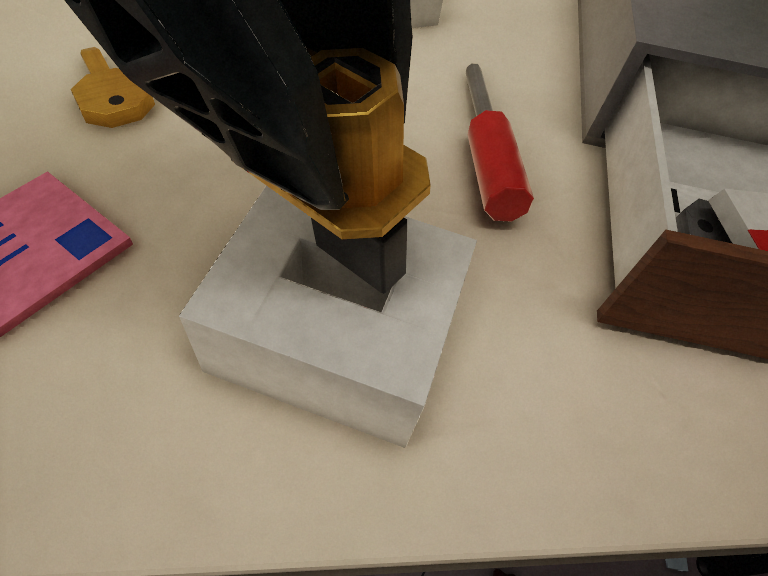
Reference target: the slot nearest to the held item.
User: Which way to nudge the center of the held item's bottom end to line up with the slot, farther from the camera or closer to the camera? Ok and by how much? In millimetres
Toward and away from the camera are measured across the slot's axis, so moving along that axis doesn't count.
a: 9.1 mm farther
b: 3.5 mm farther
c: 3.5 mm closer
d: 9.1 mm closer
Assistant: c
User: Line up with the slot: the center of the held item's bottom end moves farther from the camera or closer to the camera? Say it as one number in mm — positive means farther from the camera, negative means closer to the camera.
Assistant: -3.5
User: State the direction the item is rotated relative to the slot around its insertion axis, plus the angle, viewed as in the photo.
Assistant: clockwise, 22.5°
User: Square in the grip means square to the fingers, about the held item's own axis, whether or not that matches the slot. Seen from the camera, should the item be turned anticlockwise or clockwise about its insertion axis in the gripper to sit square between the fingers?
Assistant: Anticlockwise
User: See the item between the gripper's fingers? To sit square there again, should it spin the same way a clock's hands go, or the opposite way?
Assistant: It should spin the opposite way to a clock's hands, by 13.9°.
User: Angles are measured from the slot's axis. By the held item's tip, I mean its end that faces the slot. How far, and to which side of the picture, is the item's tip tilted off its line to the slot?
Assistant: 7.0° to the right
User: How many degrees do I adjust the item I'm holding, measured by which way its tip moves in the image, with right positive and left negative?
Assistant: -7.0°
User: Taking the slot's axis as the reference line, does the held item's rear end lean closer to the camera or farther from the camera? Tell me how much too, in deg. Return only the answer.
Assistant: Closer, 1.0 degrees
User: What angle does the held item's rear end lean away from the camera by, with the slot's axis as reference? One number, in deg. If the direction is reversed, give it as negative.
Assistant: -1.0
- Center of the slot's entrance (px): (340, 274)
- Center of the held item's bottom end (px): (360, 259)
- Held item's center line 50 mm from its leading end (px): (346, 110)
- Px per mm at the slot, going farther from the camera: 3.0
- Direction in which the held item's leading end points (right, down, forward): [0.02, 0.54, 0.84]
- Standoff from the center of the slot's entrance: 3.2 mm
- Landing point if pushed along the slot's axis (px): (359, 265)
